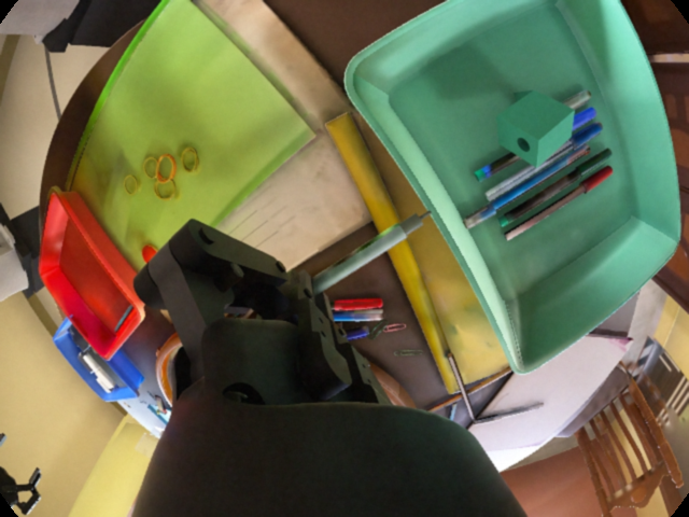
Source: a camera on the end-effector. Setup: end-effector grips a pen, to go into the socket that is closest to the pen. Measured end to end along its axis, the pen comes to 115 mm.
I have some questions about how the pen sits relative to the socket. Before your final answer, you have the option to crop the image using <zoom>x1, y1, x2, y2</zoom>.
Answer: <zoom>340, 60, 570, 290</zoom>
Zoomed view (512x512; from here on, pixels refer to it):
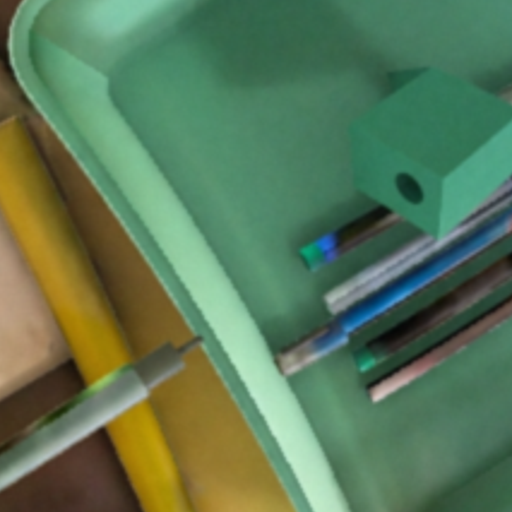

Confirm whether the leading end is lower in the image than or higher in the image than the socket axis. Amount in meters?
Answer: higher, 0.003 m

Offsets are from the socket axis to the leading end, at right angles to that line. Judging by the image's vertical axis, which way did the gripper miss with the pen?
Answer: Up

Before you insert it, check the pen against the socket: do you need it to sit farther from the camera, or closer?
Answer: Farther

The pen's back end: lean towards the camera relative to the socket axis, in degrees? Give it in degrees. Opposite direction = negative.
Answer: -9

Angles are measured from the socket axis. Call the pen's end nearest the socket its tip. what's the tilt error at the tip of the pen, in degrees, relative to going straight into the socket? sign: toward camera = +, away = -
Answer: +9°
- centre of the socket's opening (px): (409, 188)
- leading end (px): (203, 337)
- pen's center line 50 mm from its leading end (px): (31, 448)
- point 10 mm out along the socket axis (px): (388, 205)
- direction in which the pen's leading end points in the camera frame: [0.82, -0.53, -0.23]
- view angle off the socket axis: 52°
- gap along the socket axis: 0.079 m
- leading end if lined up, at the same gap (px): (207, 348)
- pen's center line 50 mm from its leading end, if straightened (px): (37, 464)
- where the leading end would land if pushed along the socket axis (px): (408, 175)
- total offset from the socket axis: 0.005 m
